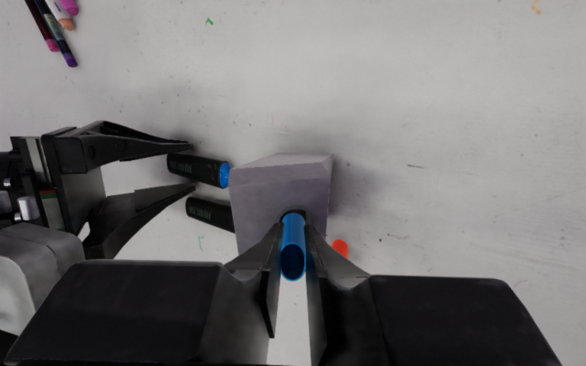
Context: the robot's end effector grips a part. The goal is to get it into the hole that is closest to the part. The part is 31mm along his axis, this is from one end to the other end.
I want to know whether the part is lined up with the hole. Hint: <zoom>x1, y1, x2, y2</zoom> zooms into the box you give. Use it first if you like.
<zoom>260, 190, 360, 290</zoom>
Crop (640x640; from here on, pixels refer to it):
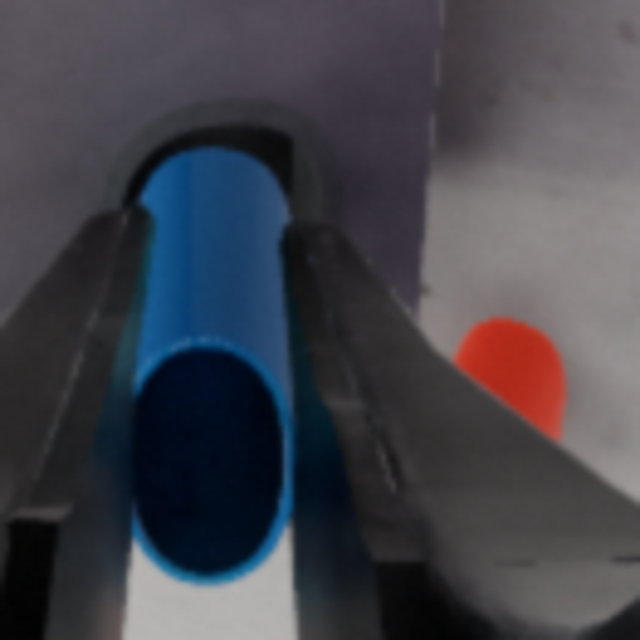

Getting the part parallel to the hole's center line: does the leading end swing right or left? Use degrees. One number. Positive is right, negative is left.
-9

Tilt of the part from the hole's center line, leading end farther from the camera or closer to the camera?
Farther

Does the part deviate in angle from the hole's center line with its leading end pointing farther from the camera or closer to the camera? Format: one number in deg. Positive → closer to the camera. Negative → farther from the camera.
-9

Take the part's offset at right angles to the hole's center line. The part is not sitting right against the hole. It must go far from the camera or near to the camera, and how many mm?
Far from the camera, by 2.0 mm.

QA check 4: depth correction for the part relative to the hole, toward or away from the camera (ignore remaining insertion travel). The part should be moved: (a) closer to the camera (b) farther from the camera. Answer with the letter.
b

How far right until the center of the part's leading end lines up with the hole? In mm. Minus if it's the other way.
1.1

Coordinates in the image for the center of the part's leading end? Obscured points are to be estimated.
x=213, y=263

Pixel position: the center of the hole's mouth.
x=221, y=253

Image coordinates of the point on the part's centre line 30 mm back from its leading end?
x=206, y=460

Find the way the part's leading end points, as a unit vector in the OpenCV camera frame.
[0.02, -0.38, 0.93]

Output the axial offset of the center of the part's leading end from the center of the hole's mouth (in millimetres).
3.5 mm

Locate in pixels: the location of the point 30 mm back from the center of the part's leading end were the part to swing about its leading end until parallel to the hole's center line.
x=274, y=490

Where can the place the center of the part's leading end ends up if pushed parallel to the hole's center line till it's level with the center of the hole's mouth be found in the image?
x=207, y=242

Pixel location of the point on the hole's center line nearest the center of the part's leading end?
x=227, y=275

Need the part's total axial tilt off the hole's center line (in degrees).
13°
